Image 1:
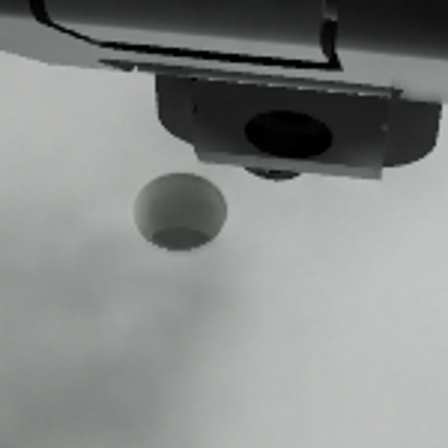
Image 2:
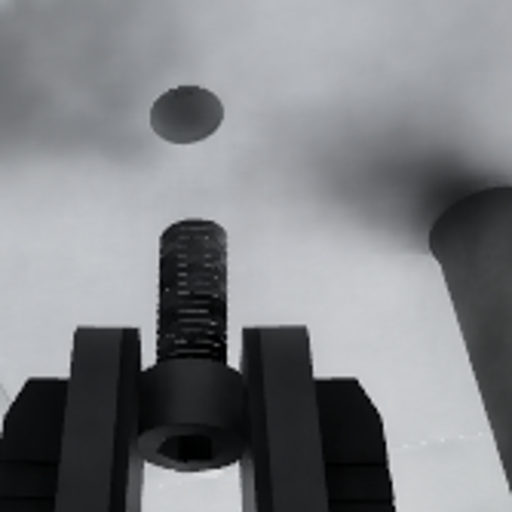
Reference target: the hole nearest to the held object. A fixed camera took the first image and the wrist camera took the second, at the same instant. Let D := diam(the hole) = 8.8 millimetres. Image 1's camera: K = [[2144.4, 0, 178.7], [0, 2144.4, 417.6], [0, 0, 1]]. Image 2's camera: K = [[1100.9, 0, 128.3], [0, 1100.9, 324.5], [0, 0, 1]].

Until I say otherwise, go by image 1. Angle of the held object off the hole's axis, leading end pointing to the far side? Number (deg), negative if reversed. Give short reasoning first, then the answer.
Leading end at [274, 144]
10 mm back along its center line: [292, 85]
If it were straight, that would be at [279, 73]
The difference has a component of 10.6 px to the near side
At about 9.12 px/mm, that's 10.6 / 9.12 = 1.2 mm
Its rear end leans asin(1.2 / 10) = 7° that way, so its leading end points to the far side
Answer: +7

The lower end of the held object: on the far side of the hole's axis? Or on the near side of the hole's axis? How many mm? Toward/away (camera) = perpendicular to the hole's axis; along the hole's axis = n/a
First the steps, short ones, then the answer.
Image 1: leading end at [274, 144], hole at [179, 210]
Image 2: leading end at [193, 237], hole at [186, 116]
Let g be the gap along the axis, d the offset away from image 1's camera, and s the offset to the right in image 1
s ≈ 8.7 mm
In image 1 it looks 6.0 mm out along the axis: 0.58 g + 0.81 d - 0.03 s = 6.0
In image 2 it looks -1.1 mm across the axis (right is positive): 1.0 d + 0.01 s = -1.1
Solving: g = 12.5 mm, d = -1.2 mm
Answer: 1.2 mm to the near side
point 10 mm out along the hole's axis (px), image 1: [179, 146]
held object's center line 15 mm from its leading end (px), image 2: [191, 343]
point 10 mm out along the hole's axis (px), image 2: [193, 172]
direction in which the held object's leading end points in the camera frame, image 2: [0.04, -0.85, 0.52]
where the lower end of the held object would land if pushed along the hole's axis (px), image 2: [184, 168]
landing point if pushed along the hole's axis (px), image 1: [269, 222]

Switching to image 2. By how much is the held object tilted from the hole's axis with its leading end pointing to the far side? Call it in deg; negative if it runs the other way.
-7

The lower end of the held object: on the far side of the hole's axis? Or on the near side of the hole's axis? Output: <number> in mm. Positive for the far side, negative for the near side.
+8.7

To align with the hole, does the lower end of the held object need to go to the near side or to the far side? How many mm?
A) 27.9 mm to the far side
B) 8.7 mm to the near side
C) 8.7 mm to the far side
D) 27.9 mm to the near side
B
